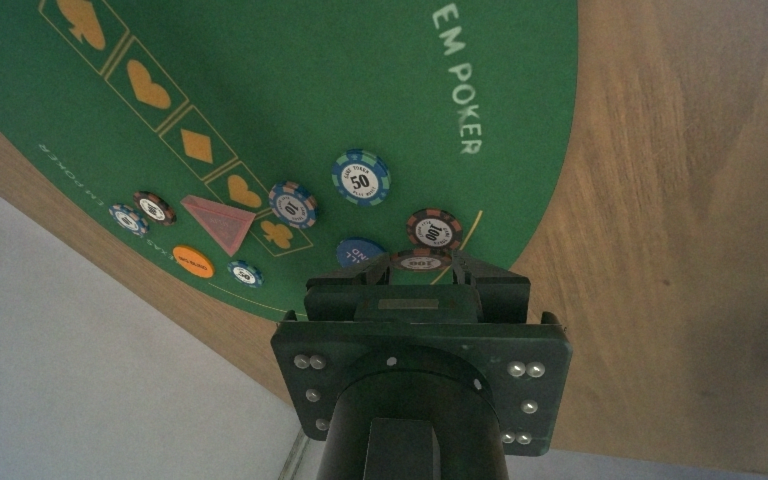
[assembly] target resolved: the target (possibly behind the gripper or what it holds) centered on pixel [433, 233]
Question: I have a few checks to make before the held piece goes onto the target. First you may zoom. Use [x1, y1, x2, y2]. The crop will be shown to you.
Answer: [360, 180, 480, 300]
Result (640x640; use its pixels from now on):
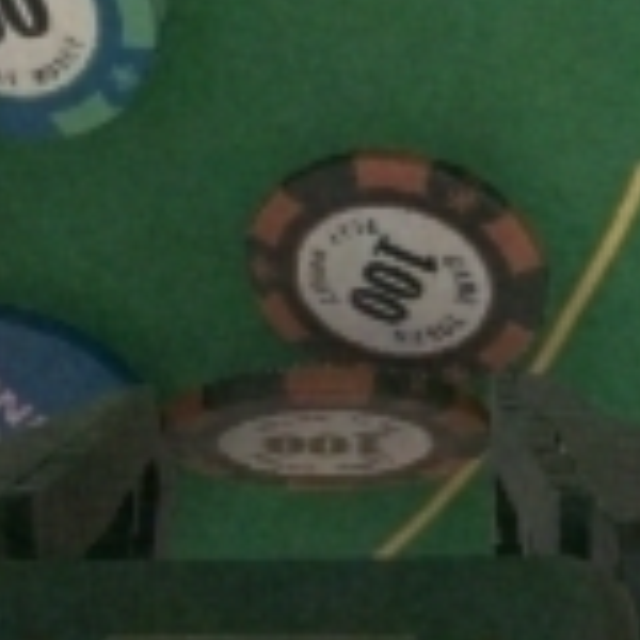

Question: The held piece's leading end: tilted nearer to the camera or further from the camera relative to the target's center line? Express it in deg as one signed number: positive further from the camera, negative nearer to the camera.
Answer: -24

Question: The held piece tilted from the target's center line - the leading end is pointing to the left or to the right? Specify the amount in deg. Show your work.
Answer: Leading end at (324, 420)
10 mm back along its center line: (325, 500)
If it were straight, that would be at (305, 480)
The difference has a component of 24.5 px to the right
At about 8.58 px/mm, that's 24.5 / 8.58 = 2.9 mm
Its rear end leans asin(2.9 / 10) = 17° that way, so its leading end points to the left
So: 17 degrees left

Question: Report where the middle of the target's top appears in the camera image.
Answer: (391, 284)

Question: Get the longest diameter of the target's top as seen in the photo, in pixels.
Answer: 307

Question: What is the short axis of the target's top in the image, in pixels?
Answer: 225

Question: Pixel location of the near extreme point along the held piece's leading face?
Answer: (362, 364)

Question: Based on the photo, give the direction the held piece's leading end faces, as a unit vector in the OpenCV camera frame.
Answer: [0.03, -0.93, 0.37]

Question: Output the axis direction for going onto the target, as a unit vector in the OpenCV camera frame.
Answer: [0.30, -0.66, 0.69]

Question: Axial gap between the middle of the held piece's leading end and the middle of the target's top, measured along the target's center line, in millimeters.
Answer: 26.1 mm

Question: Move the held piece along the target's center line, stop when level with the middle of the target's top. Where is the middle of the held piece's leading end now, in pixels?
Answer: (367, 281)
